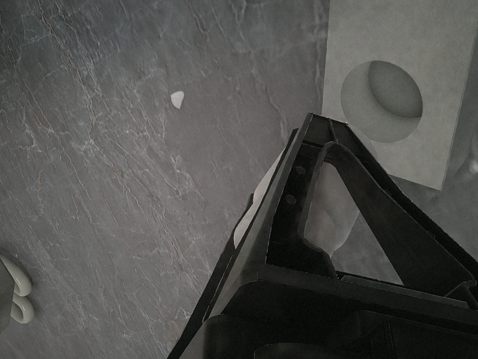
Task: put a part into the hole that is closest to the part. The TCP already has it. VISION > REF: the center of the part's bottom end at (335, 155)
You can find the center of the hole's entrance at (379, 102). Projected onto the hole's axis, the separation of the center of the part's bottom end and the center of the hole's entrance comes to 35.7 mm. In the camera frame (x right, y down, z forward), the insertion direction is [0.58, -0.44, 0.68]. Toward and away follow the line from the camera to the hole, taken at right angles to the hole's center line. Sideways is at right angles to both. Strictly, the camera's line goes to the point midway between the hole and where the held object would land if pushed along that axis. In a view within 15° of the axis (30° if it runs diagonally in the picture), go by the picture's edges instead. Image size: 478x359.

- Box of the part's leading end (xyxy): [294, 116, 378, 190]
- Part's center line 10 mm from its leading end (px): (325, 171)
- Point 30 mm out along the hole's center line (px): (342, 134)
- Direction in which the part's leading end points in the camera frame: [0.43, -0.56, 0.71]
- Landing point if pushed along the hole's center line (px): (379, 115)

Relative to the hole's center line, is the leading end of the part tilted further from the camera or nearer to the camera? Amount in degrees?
2.2° further

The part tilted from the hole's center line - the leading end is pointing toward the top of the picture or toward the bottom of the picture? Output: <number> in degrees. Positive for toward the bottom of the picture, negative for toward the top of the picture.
-10.8

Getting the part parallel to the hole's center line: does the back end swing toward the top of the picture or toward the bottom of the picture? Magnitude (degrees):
10.8° up

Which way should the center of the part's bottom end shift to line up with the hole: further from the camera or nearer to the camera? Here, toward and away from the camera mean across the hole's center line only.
Nearer

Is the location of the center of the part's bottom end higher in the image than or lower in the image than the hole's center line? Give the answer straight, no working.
Lower

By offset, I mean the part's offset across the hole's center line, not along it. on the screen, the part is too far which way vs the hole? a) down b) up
a
